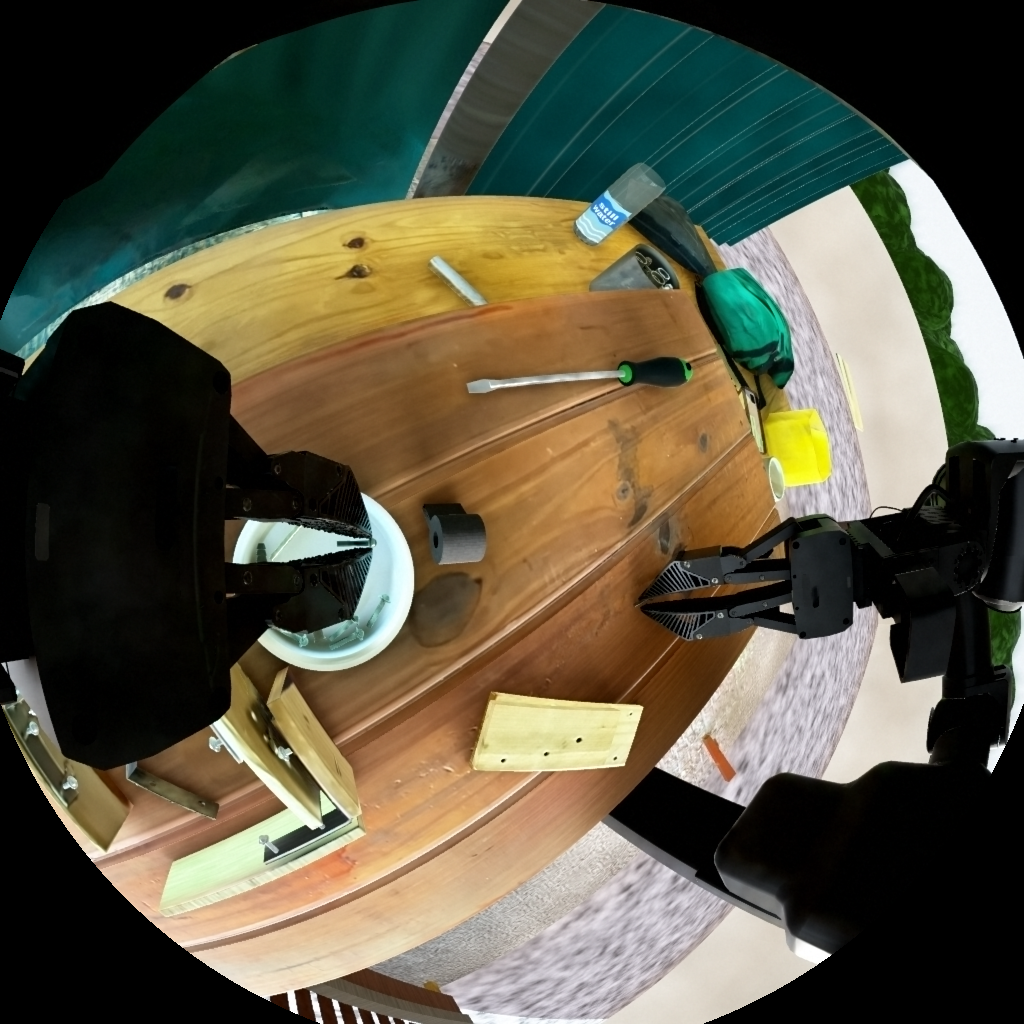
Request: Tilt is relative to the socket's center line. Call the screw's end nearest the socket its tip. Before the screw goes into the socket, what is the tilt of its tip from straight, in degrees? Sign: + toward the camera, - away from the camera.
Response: +12.7°

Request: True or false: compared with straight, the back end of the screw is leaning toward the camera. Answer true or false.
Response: false

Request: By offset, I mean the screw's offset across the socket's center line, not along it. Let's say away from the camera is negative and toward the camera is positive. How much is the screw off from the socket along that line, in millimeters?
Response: -8.5 mm

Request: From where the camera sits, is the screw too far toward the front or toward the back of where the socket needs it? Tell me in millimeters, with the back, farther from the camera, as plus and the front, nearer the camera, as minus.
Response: +8.5 mm

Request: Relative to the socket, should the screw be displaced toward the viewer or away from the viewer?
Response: Toward the viewer
